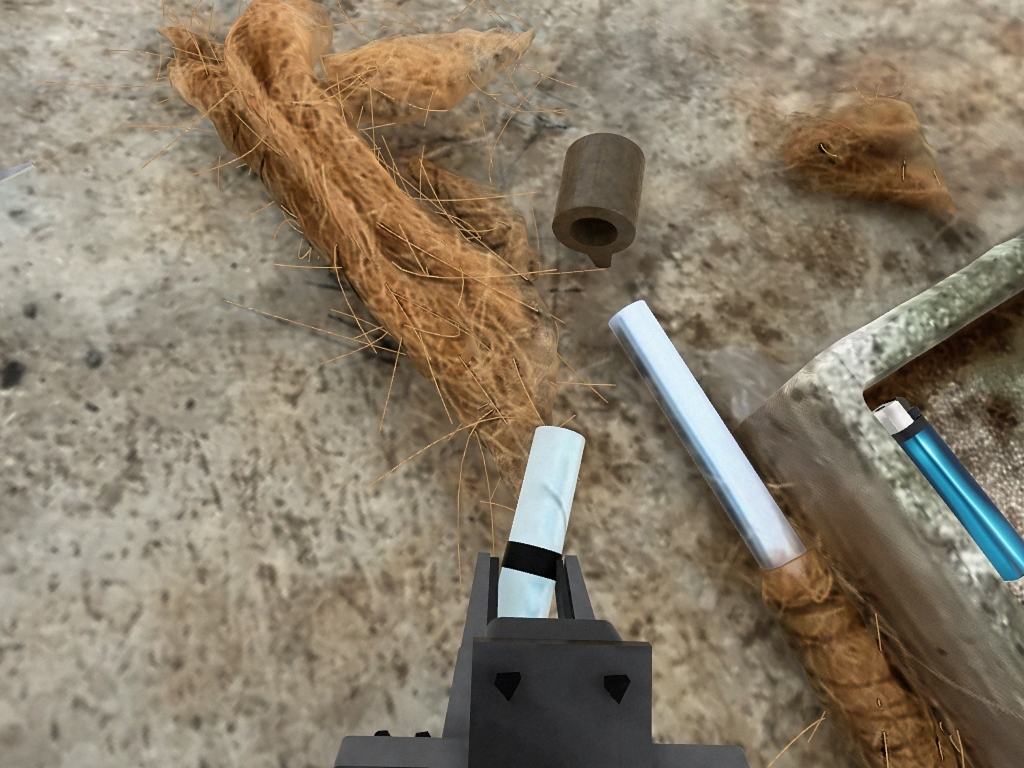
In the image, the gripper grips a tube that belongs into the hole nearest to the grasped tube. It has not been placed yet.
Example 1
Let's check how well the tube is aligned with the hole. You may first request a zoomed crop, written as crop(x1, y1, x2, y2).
crop(310, 40, 880, 610)
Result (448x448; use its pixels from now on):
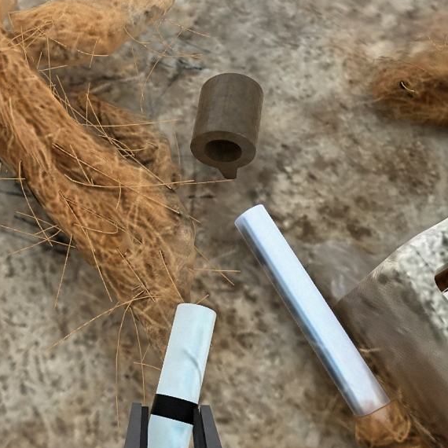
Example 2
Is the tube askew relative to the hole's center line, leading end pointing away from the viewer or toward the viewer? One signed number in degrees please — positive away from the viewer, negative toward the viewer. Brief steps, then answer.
If it were straight, the tube would be seen about 77° from end-on
It's seen about 74° from end-on
Its tail end leans 77 - 74 = 3° toward the viewer, so its leading end points away from the viewer
So: +3
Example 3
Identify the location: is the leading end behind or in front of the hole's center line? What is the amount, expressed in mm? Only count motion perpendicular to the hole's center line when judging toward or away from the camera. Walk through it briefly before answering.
Leading end at (196, 310), hole at (222, 151)
Gap along the axis ≈ 91.5 mm
Pushed straight in, it lands at (223, 147)
Its miss has a component of 4.2 px toward the viewer
Scale that way ≈ 1.08 px/mm
Offset = 4.2 / 1.08 = 3.9 mm
So: In front, 3.9 mm
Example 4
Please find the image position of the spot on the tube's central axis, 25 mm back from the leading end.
(185, 361)
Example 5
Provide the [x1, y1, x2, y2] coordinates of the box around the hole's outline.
[203, 139, 242, 162]
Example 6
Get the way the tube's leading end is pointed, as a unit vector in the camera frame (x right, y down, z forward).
[0.24, -0.91, 0.34]
